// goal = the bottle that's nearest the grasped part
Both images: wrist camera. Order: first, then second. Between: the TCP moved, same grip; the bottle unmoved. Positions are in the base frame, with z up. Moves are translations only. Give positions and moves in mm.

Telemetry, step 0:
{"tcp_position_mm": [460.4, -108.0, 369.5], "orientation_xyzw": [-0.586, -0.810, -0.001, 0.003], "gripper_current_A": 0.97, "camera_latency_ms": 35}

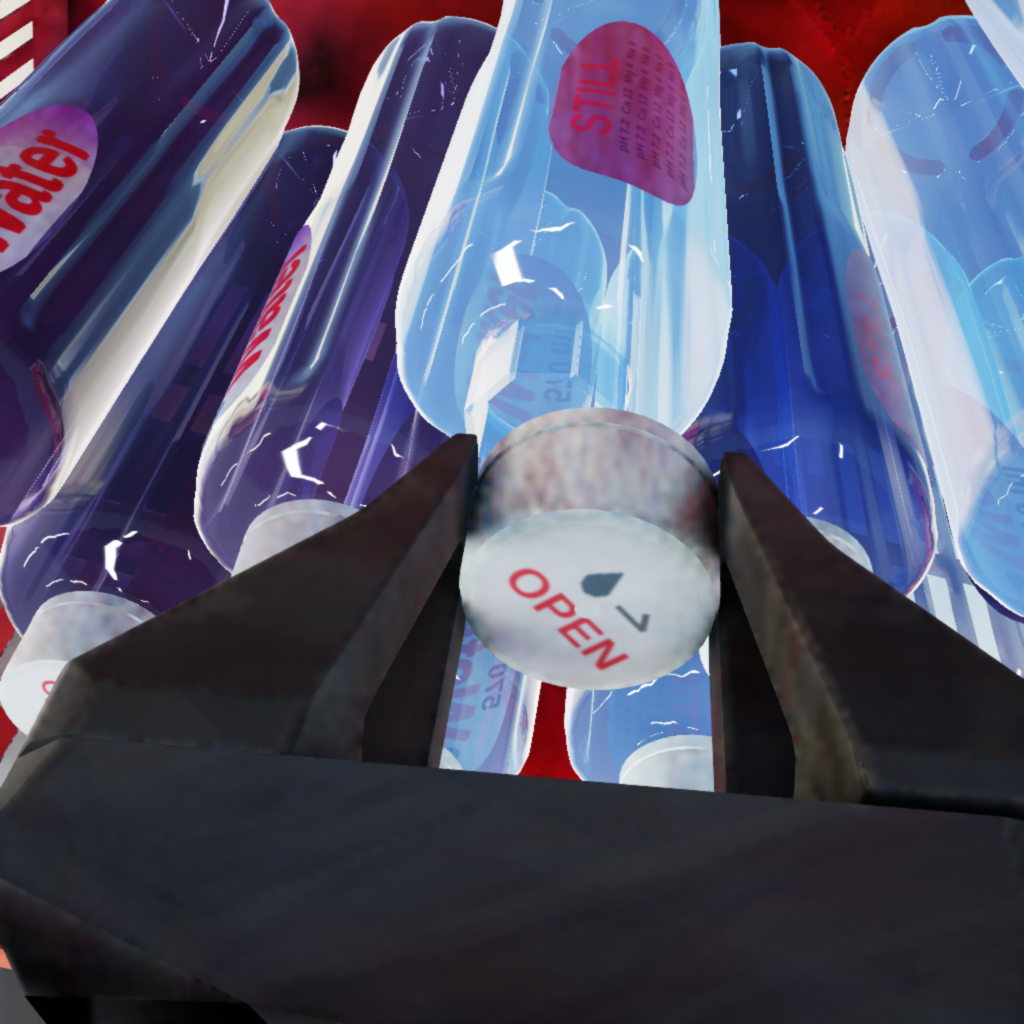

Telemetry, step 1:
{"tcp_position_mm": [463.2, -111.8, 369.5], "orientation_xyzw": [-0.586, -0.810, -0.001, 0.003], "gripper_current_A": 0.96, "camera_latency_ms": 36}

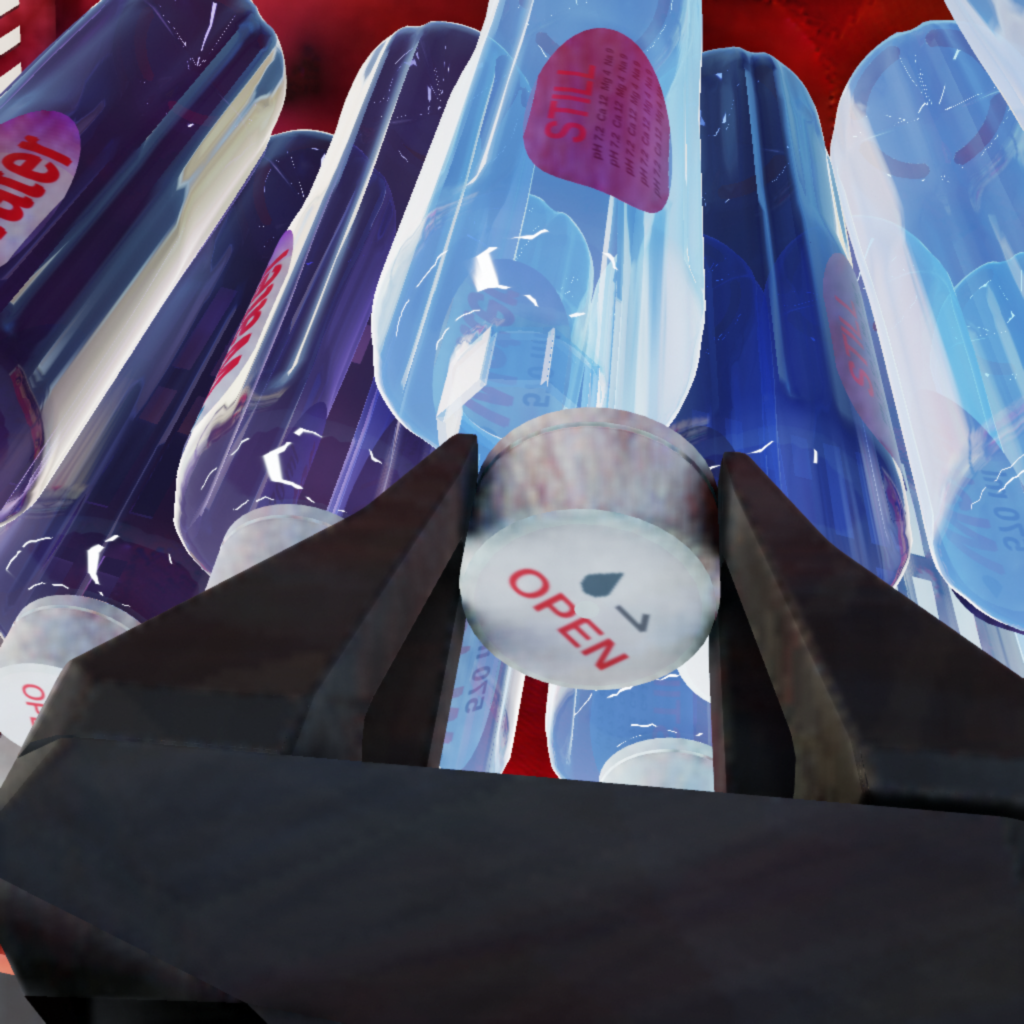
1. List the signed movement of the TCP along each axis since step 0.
[2.8, -3.8, 0.0]
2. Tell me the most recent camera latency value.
36 ms
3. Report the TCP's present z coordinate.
369.5 mm
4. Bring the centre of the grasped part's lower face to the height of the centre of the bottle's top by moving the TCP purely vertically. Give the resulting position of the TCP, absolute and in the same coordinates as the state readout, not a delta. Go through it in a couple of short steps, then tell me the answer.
Now at [463.2, -111.8, 369.5]
Move by [0.0, 0.0, -29.4]
x: 463.2 + 0.0 = 463.2
y: -111.8 + 0.0 = -111.8
z: 369.5 - 29.4 = 340.1
Answer: [463.2, -111.8, 340.1]
